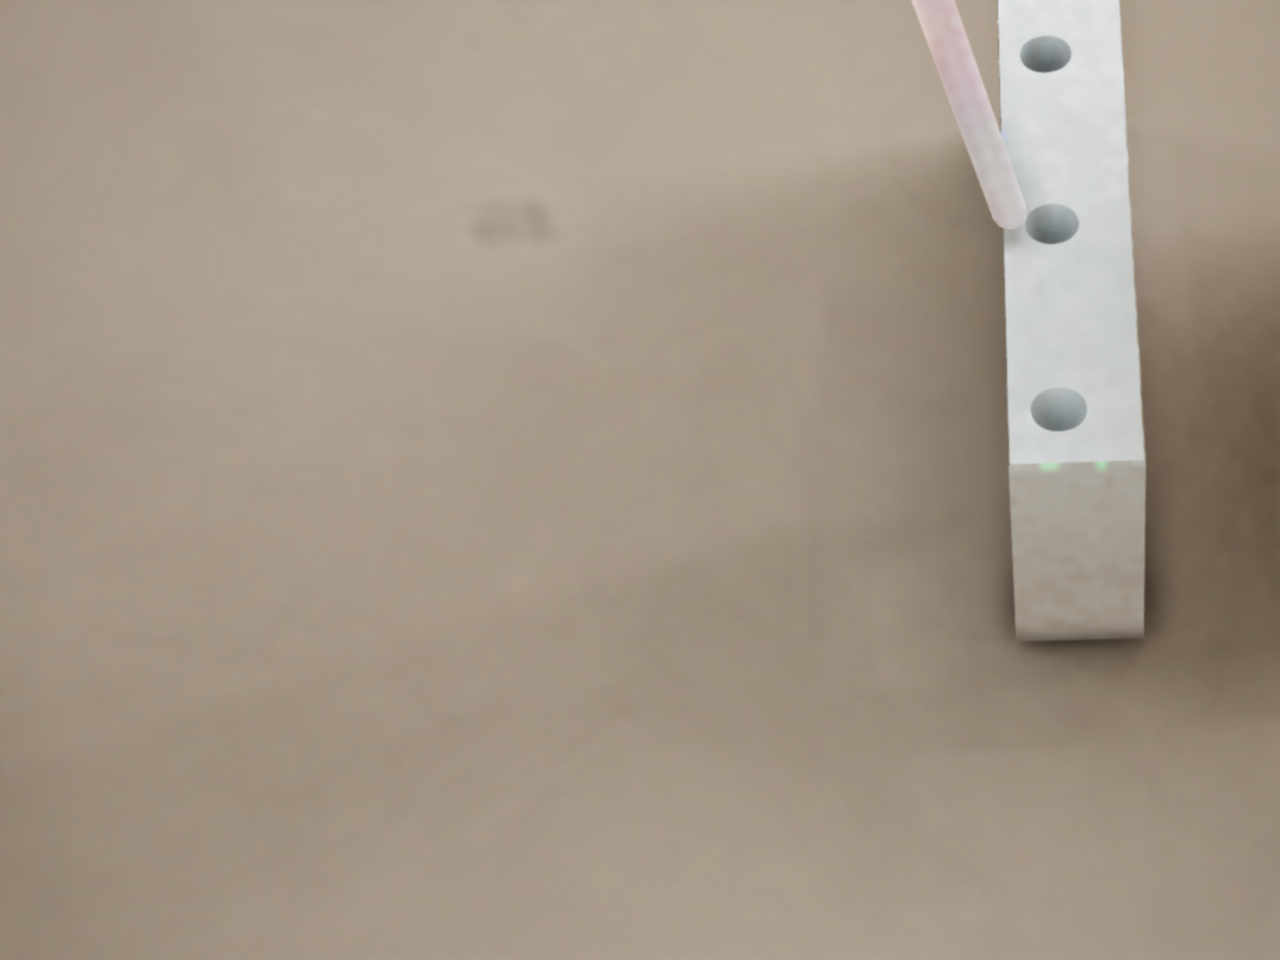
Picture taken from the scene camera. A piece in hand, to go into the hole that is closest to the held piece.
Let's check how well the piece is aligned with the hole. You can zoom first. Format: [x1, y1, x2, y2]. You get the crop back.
[910, 110, 1130, 330]
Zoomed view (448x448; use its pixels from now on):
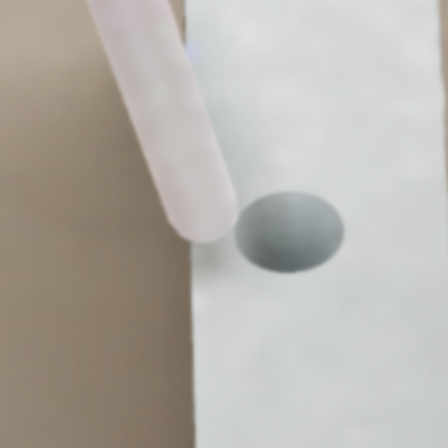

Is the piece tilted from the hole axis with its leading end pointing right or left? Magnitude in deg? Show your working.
Leading end at [209, 228]
10 mm back along its center line: [171, 123]
If it were straight, that would be at [205, 129]
The difference has a component of 34.0 px left
At about 14.91 px/mm, that's 34.0 / 14.91 = 2.3 mm
Its rear end leans asin(2.3 / 10) = 13° that way, so its leading end points right
So: 13 degrees right

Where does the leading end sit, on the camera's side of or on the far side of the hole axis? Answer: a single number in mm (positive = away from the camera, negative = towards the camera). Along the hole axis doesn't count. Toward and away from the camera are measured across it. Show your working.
Leading end at [209, 228], hole at [289, 231]
Gap along the axis ≈ 1.8 mm
Pushed straight in, it lands at [210, 245]
Its miss has a component of 10.8 px towards the camera
Scale that way ≈ 10.87 px/mm
Offset = 10.8 / 10.87 = 1.0 mm
So: -1.0

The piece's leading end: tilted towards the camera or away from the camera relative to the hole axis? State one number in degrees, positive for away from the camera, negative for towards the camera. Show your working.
If it were straight, the piece would be seen about 42° from end-on
It's seen about 49° from end-on
Its rear end leans 49 - 42 = 7° away from the camera, so its leading end points towards the camera
So: -7
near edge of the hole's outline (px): [290, 273]
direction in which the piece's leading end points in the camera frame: [0.33, 0.66, 0.68]
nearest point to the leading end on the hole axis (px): [288, 214]
